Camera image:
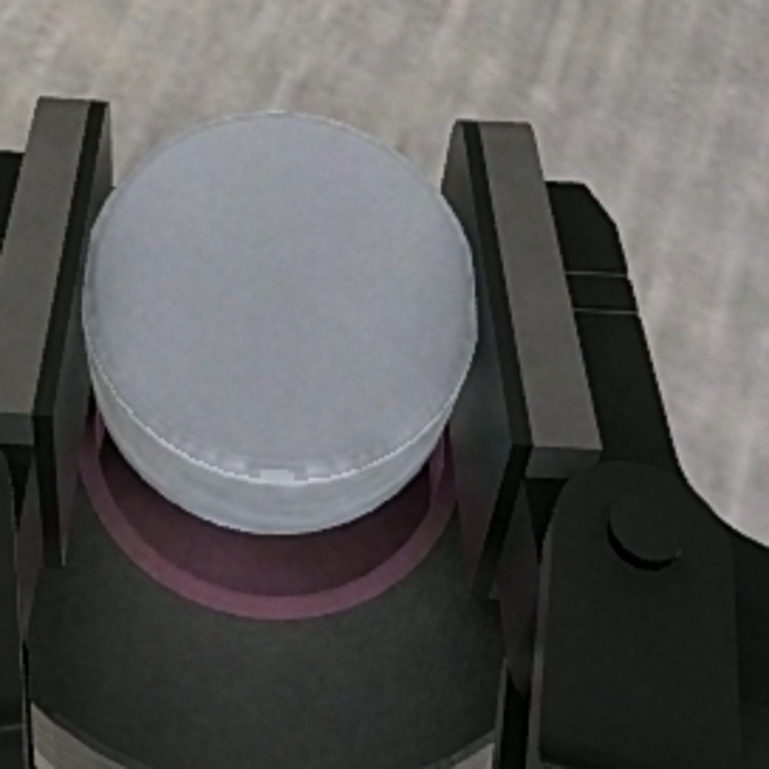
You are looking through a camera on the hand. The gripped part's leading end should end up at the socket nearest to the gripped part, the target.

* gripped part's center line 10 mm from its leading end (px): [276, 307]
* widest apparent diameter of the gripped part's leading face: 364 px
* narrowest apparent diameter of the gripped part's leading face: 344 px
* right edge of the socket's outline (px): [444, 444]
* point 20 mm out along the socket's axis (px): [280, 311]
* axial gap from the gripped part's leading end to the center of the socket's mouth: 14 mm
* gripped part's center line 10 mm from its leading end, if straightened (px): [276, 290]
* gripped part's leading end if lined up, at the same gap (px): [276, 345]
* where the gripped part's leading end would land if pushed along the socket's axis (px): [263, 425]
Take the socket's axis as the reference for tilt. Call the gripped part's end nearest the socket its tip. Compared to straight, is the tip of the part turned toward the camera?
No
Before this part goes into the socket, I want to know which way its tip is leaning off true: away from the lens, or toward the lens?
Away from the lens
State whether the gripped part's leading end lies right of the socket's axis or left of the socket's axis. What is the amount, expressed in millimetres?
1 mm left
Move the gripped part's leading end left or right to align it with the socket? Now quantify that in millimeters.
1 mm right
